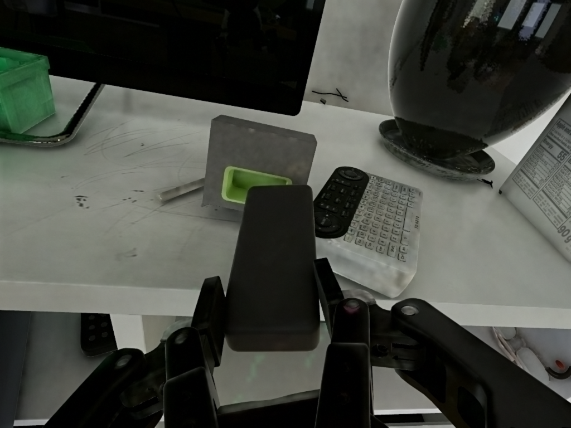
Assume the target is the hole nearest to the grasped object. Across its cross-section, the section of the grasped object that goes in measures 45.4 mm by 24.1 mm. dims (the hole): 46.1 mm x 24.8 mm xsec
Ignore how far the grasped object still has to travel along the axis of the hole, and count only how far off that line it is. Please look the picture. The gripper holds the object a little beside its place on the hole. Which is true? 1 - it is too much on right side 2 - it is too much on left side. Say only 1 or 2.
1
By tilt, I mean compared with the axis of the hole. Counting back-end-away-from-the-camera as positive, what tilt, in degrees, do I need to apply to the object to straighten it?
-17 degrees
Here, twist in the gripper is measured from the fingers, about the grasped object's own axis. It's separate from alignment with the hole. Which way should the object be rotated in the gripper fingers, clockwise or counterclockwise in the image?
Counterclockwise
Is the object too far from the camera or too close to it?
Too close to the camera, by 4.6 mm.
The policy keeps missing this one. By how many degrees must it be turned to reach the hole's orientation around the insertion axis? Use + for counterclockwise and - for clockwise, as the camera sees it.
-15°
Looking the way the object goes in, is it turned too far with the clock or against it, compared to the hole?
Against it
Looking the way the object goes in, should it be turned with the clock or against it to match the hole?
With it
